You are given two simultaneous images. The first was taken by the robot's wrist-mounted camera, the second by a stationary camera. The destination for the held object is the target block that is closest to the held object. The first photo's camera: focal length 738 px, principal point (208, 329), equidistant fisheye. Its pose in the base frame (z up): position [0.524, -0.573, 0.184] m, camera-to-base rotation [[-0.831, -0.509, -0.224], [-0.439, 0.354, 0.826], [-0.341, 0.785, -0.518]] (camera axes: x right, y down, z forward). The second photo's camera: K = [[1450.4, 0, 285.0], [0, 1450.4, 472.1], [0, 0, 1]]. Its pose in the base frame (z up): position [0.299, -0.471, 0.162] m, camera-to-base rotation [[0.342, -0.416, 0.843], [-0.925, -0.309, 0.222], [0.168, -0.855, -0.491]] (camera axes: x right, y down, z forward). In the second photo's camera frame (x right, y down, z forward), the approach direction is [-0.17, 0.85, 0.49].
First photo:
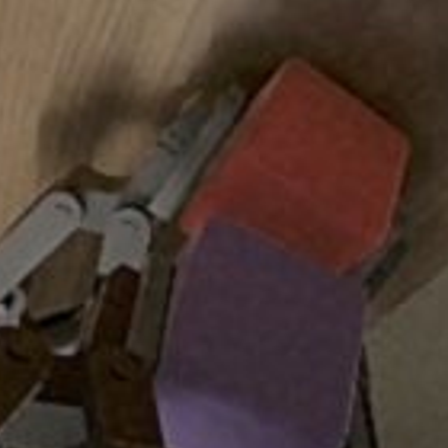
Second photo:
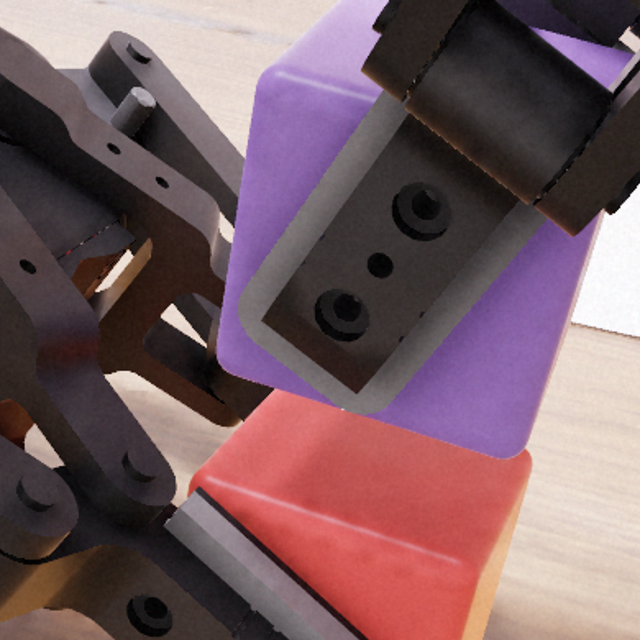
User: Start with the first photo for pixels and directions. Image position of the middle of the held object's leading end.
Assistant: (254, 287)
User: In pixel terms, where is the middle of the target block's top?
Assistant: (274, 236)
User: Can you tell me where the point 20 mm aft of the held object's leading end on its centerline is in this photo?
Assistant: (236, 358)
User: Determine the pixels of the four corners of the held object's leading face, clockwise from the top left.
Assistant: (214, 205), (372, 285), (285, 352), (149, 290)
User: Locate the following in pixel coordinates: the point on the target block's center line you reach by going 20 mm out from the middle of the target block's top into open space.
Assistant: (250, 296)
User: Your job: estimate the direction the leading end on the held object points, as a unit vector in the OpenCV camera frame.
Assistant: [0.24, -0.82, 0.51]
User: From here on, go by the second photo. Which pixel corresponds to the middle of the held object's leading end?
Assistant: (399, 350)
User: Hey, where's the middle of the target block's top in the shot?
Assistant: (373, 457)
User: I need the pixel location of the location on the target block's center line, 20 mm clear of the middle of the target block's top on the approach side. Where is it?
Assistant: (402, 331)
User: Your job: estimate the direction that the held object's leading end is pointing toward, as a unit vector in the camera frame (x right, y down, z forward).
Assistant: [-0.16, 0.80, 0.58]
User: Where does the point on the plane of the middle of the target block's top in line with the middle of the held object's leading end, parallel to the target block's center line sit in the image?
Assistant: (374, 457)
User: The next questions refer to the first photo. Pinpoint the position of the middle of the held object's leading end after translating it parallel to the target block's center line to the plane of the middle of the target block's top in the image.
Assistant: (275, 236)
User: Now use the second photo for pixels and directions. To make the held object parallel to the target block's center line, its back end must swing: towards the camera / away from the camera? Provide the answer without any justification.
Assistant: away
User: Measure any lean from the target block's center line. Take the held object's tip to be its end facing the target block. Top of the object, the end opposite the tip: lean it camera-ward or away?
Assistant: Away
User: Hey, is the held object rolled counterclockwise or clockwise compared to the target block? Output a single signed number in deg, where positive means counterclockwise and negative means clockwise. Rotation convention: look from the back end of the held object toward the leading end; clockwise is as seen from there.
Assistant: 3
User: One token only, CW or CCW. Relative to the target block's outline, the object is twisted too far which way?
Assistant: CCW
